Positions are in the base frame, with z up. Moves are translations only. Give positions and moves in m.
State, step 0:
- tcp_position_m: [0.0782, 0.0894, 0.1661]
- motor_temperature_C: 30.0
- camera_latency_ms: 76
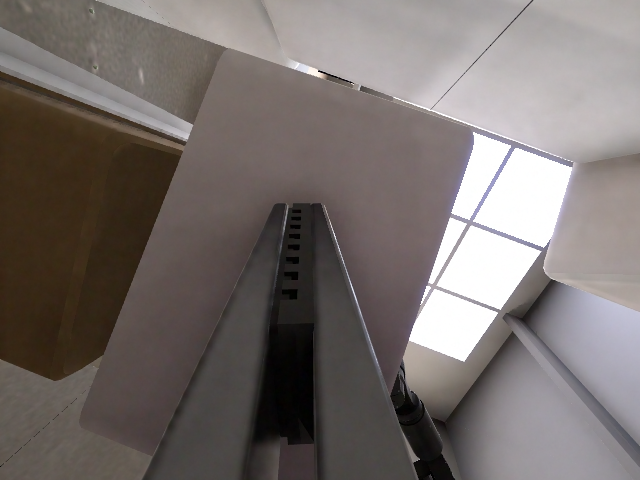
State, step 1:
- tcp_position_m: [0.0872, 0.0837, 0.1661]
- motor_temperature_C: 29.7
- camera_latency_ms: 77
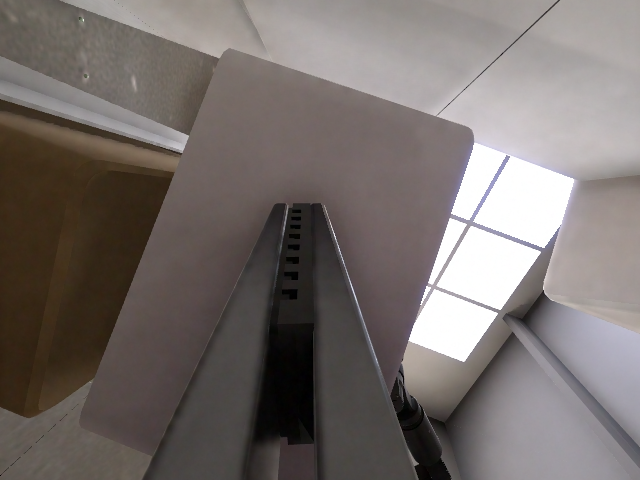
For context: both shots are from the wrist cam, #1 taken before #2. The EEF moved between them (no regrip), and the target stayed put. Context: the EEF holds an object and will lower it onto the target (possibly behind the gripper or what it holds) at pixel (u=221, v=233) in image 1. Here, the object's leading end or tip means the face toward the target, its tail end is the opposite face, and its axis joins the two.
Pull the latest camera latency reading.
77 ms
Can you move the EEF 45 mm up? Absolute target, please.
[0.0872, 0.0837, 0.2111]
